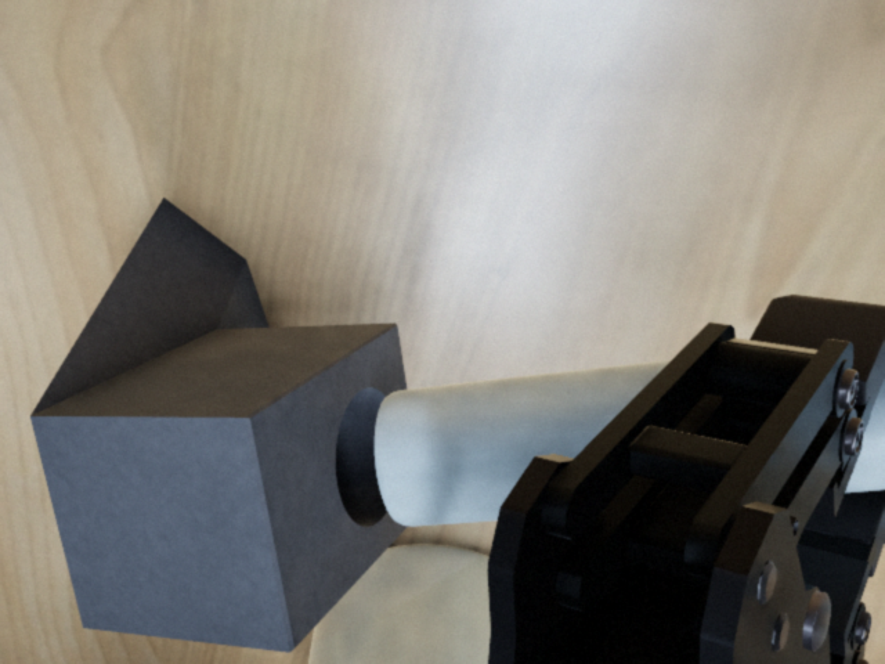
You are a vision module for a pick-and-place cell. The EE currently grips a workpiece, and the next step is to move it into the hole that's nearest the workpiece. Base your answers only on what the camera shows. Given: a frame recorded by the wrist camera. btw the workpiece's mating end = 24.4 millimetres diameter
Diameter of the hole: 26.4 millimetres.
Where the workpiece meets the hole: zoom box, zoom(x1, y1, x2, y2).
zoom(180, 284, 560, 664)
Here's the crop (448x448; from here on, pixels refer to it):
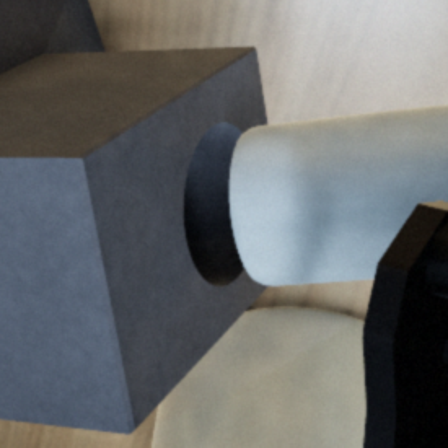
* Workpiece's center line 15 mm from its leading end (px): [348, 197]
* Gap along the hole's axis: 9.7 mm
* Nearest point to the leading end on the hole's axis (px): [277, 205]
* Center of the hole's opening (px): [224, 203]
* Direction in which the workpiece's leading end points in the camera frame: [-0.95, 0.12, 0.28]
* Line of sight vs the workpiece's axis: 70°

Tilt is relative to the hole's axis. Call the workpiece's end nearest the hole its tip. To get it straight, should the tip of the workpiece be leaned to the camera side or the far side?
Lean it 7° to the far side.

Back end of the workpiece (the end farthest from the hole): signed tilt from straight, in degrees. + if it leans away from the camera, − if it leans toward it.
7°

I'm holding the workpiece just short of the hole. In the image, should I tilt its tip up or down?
Up
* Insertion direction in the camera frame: [-0.91, 0.03, 0.41]

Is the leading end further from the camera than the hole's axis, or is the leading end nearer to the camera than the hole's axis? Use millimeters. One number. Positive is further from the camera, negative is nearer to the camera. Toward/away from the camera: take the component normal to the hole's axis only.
-8.4
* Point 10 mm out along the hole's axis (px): [279, 205]
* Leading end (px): [254, 206]
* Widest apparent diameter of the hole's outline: 163 px
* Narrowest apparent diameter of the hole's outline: 76 px
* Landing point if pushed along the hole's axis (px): [198, 205]
